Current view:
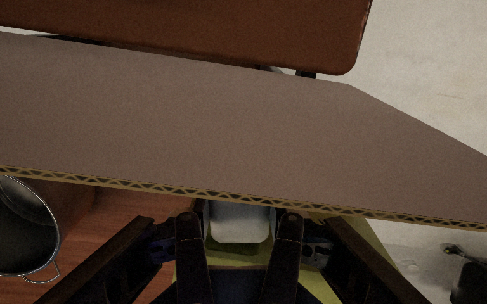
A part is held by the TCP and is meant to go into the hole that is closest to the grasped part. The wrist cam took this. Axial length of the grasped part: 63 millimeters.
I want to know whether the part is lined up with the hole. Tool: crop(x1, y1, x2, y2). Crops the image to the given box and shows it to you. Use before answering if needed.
crop(160, 160, 290, 290)
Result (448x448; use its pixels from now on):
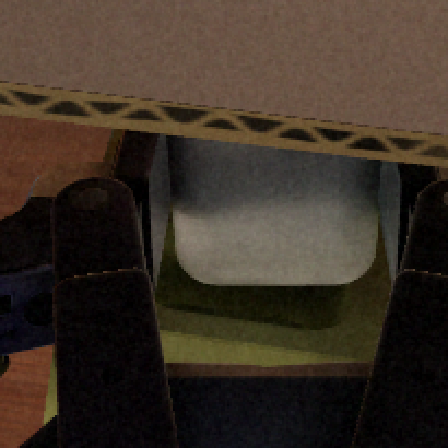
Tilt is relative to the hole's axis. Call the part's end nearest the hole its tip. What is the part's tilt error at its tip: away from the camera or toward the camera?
The tip is off by 14° away from the camera.
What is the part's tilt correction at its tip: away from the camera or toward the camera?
The tip needs 14° toward the camera.
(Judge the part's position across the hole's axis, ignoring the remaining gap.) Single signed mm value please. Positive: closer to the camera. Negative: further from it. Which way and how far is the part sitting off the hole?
-2.4
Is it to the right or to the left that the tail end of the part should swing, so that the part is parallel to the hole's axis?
Right
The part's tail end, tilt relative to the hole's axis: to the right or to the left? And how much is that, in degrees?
Left, 9 degrees
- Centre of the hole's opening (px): [246, 272]
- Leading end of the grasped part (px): [276, 238]
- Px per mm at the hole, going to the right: 5.1
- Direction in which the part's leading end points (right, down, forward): [0.00, 0.81, 0.58]
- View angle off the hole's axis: 52 degrees
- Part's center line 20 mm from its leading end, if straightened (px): [295, 153]
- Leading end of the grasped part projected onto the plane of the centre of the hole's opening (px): [268, 269]
